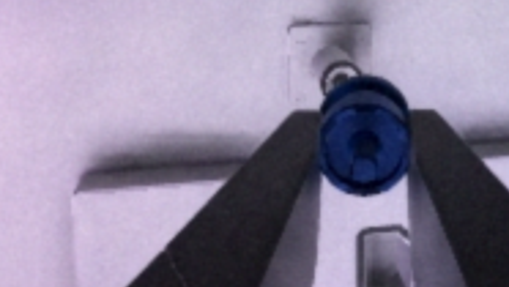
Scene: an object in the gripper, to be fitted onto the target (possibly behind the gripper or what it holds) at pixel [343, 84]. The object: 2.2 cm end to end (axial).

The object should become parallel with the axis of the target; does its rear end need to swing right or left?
Right
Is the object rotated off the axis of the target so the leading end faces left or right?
Right
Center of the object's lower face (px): (364, 118)
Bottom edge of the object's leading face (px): (364, 162)
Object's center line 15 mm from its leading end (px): (364, 151)
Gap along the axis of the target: 19.8 mm
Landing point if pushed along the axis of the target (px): (342, 86)
